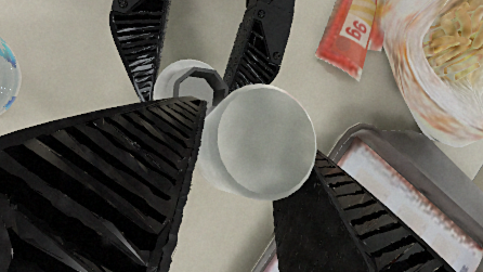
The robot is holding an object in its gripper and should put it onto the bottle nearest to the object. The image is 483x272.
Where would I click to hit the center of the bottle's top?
(201, 94)

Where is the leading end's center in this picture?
(232, 149)

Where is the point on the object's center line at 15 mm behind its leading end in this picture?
(250, 144)

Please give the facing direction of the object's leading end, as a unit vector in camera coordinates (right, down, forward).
[-0.29, 0.17, 0.94]

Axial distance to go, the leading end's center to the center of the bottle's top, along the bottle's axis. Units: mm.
Hard to tell from nearly end-on: about 14 to 25 mm. A look from the side would help.

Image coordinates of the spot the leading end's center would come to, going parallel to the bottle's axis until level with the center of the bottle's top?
(220, 140)

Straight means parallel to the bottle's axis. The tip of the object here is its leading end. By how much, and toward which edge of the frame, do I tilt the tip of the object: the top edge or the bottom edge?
16° toward the top edge

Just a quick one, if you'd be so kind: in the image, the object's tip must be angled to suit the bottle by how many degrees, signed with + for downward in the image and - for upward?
-16°

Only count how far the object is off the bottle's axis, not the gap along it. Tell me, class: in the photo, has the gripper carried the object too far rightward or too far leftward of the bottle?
It has carried it too far rightward.

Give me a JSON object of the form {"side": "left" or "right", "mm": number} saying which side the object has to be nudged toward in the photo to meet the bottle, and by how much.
{"side": "left", "mm": 7.3}

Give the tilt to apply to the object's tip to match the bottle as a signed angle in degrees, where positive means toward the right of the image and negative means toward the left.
+3°

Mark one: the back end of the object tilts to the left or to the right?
right

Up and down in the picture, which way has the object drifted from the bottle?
Down
